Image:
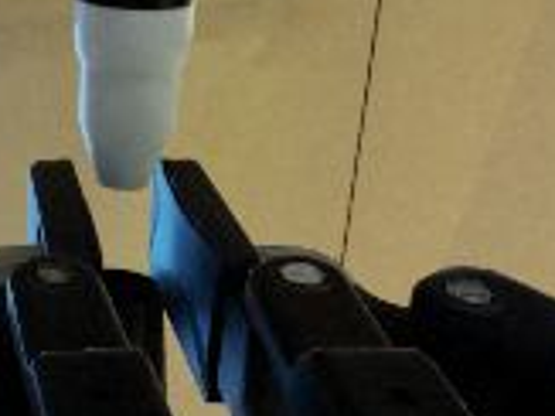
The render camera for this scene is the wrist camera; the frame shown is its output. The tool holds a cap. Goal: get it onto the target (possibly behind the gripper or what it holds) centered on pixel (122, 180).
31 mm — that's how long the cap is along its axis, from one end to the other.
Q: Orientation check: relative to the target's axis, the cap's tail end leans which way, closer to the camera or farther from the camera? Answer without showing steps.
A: Closer
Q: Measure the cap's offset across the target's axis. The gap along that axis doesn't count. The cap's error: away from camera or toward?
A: Away from the camera.
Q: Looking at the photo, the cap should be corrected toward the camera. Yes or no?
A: Yes
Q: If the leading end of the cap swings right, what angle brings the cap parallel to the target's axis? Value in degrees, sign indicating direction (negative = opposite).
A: 1
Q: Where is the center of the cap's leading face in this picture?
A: (115, 285)
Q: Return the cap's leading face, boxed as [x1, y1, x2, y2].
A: [67, 267, 164, 305]
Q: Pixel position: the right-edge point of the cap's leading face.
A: (164, 289)
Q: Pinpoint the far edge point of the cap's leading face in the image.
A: (116, 267)
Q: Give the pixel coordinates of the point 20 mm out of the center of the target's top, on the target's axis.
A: (114, 297)
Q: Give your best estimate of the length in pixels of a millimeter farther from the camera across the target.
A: 2.4
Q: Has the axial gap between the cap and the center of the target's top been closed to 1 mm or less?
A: No
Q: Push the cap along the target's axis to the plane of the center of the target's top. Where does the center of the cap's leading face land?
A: (122, 174)
